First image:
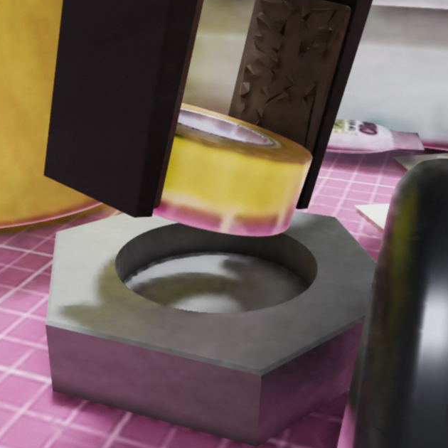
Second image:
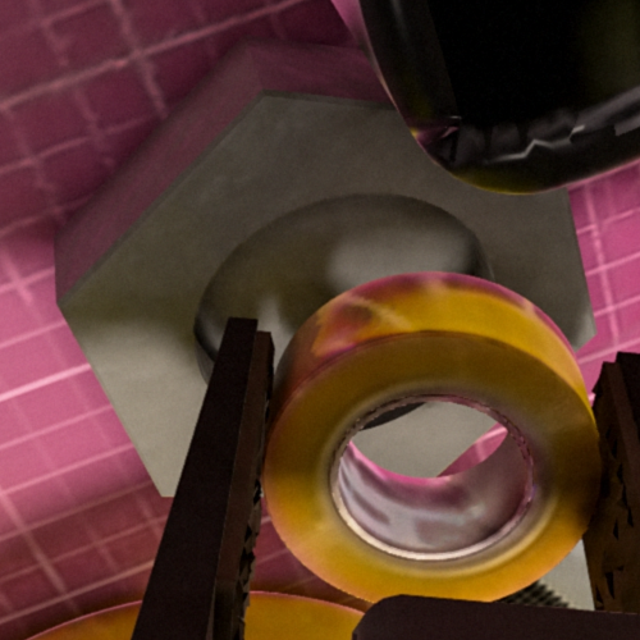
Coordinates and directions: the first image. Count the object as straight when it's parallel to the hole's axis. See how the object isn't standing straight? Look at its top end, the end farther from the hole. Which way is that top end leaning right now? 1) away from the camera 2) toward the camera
1
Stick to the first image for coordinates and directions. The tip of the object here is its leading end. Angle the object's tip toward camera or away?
away
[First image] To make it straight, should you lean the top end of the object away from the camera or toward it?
toward
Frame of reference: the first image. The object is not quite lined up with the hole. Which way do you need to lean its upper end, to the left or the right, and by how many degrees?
To the left, 15°
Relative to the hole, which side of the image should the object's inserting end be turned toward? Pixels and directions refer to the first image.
Right
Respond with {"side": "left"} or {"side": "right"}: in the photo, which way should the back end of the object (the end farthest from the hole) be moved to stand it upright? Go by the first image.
{"side": "left"}
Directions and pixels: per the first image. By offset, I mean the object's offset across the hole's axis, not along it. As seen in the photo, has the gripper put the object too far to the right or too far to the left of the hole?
It has put it too far to the left.
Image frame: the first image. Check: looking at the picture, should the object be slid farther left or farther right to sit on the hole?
Farther right
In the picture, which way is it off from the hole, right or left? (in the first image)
left
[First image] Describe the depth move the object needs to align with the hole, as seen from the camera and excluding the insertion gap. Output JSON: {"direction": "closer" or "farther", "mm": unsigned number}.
{"direction": "farther", "mm": 5}
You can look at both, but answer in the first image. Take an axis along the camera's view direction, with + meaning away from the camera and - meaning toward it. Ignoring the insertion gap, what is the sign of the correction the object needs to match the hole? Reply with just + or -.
+
